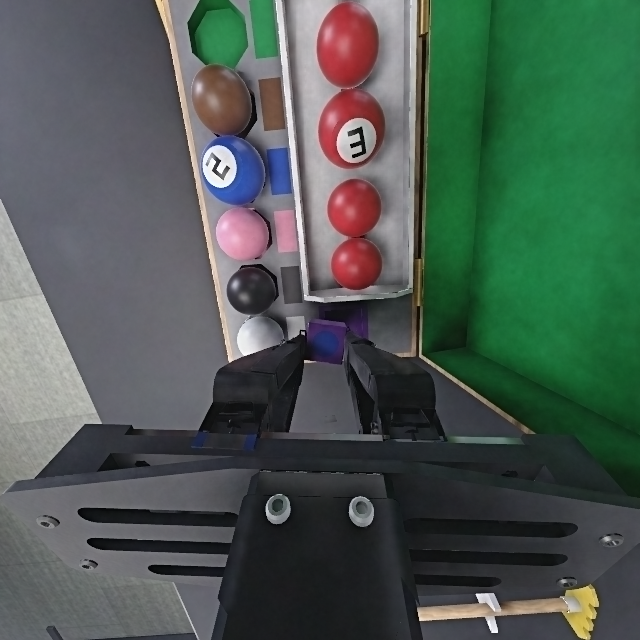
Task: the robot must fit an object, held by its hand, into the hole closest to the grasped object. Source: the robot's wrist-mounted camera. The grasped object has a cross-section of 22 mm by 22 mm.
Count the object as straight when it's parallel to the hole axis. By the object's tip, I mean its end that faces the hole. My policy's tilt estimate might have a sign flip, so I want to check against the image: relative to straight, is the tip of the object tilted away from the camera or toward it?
The tip is tilted away from the camera.
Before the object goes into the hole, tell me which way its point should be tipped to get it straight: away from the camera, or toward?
Toward
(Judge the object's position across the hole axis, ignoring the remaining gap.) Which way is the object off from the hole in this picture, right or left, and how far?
Left, 12.3 mm
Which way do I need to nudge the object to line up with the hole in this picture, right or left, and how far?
Right, 12.3 mm
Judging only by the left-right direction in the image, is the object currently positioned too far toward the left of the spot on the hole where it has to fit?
Yes
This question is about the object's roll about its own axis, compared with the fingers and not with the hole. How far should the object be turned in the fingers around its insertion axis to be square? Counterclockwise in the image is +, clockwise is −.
7°
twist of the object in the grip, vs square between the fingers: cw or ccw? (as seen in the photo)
cw
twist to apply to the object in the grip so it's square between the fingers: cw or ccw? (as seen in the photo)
ccw
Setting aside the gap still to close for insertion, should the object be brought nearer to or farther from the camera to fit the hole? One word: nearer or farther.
nearer
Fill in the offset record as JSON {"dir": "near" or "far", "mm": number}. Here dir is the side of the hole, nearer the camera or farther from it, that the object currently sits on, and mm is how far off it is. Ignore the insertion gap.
{"dir": "far", "mm": 2.5}
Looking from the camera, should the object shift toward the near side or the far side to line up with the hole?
Near side
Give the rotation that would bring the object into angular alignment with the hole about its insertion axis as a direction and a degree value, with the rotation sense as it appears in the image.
anticlockwise 11 deg
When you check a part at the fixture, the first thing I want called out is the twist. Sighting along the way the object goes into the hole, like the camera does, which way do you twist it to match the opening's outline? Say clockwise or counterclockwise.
counterclockwise
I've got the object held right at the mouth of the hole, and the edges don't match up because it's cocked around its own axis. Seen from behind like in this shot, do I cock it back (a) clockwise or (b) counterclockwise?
b
